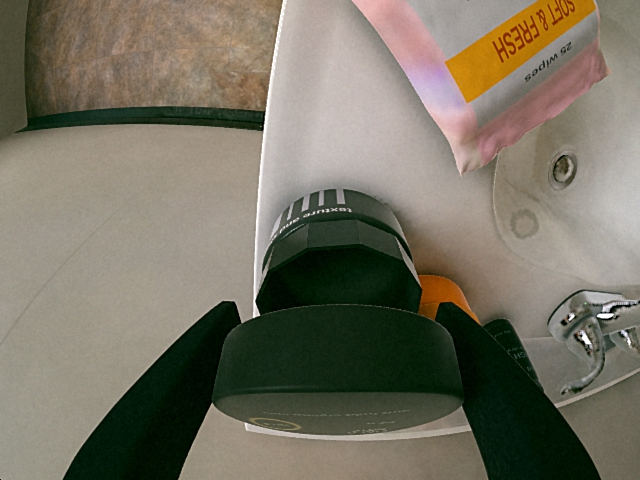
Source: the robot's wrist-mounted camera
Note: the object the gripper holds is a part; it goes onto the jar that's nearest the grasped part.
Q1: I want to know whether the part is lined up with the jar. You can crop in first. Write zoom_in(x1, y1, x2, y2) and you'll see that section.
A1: zoom_in(100, 100, 480, 480)
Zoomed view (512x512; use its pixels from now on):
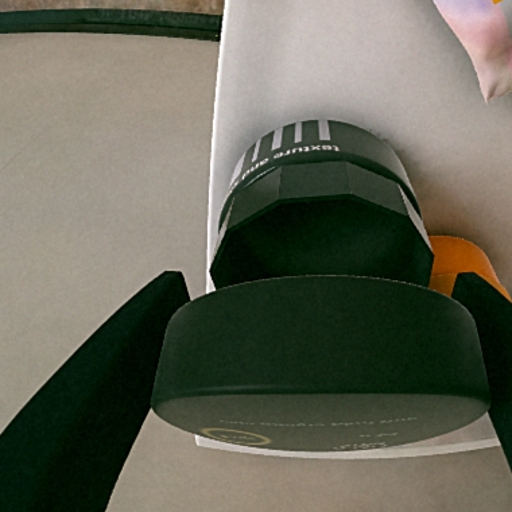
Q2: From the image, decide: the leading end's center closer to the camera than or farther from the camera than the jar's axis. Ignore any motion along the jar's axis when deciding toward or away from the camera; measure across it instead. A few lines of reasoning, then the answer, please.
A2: Leading end at [321, 355], jar at [322, 286]
Gap along the axis ≈ 25.3 mm
Pushed straight on, it lands at [319, 279]
Its miss has a component of 7.4 px closer to the camera
Scale that way ≈ 2.3 px/mm
Offset = 7.4 / 2.3 = 3.2 mm
Final answer: closer
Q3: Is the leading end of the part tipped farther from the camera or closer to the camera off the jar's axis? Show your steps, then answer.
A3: If it were straight, the part would be seen about 59° from end-on
It's seen about 69° from end-on
Its back end leans 69 - 59 = 10° farther from the camera, so its leading end points closer to the camera
Final answer: closer
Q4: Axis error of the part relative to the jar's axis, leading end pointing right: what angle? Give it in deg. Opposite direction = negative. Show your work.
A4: Leading end at [321, 355]
10 mm back along its center line: [321, 394]
If it were straight, that would be at [321, 392]
The difference has a component of 1.0 px left
At about 4.45 px/mm, that's 1.0 / 4.45 = 0.2 mm
Its back end leans asin(0.2 / 10) = 1° that way, so its leading end points right
Final answer: 1
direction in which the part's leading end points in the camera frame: [0.03, -0.68, 0.73]
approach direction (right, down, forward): [0.02, -0.56, 0.83]
